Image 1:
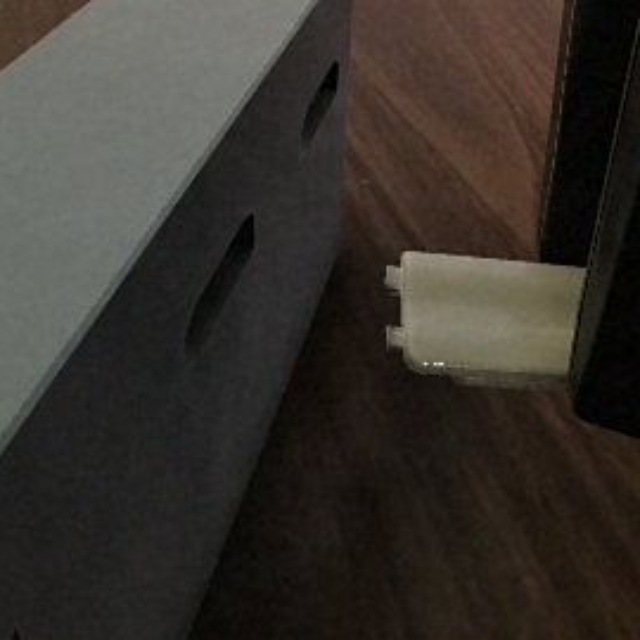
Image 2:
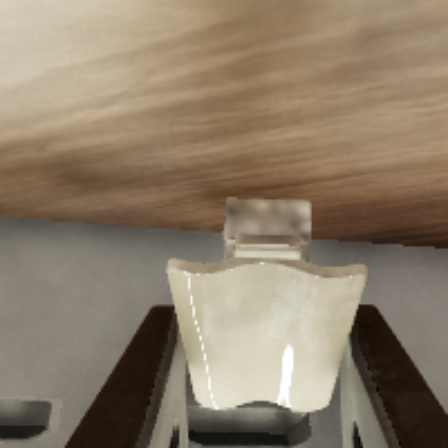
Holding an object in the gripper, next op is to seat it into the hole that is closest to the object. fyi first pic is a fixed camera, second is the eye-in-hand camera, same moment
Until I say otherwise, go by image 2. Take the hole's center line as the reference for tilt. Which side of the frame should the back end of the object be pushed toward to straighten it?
Right
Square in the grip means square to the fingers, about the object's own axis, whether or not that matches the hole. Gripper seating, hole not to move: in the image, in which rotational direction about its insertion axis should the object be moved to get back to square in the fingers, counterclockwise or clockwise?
Counterclockwise
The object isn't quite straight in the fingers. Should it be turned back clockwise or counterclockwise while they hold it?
It should be turned back counterclockwise, 2 degrees.
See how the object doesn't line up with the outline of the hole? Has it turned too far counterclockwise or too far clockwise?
clockwise
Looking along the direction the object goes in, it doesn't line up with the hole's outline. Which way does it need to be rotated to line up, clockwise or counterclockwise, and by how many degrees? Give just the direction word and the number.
counterclockwise 2
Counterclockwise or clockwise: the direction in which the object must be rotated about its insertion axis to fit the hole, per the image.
counterclockwise
